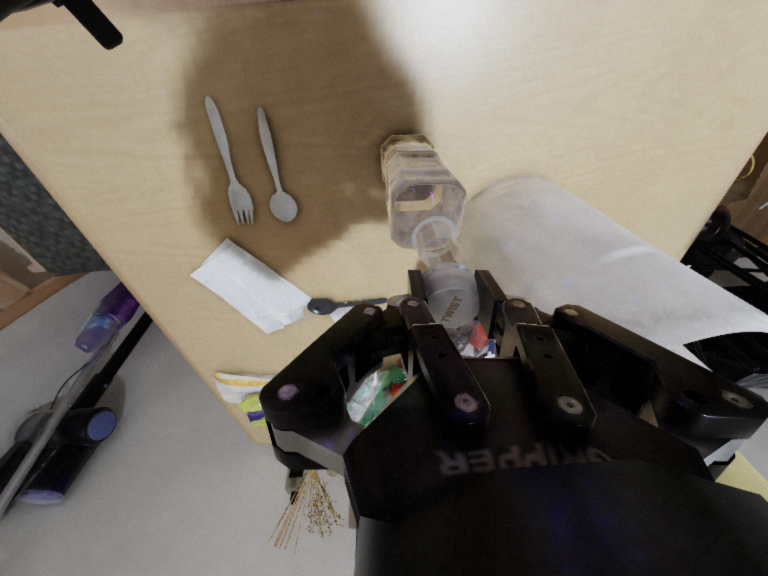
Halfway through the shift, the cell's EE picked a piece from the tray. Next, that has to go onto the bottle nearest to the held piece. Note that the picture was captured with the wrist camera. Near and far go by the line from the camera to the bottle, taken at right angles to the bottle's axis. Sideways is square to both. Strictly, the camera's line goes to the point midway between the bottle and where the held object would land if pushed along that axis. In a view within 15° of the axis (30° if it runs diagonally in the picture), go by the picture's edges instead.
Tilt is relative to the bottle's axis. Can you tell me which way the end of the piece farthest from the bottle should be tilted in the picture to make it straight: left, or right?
Right

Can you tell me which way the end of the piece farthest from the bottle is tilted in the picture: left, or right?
Left

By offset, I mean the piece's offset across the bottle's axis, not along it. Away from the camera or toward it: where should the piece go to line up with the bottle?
Toward it

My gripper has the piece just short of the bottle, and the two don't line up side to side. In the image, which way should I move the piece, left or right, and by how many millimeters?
Right, 2.6 mm
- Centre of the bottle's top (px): (439, 252)
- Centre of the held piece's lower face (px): (446, 284)
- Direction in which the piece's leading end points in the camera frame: [0.03, -0.65, 0.76]
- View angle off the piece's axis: 40.7 degrees
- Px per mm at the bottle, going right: 1.6
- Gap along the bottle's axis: 30.0 mm
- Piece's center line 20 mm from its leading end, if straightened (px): (454, 307)
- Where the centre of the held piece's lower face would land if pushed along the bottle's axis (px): (436, 256)
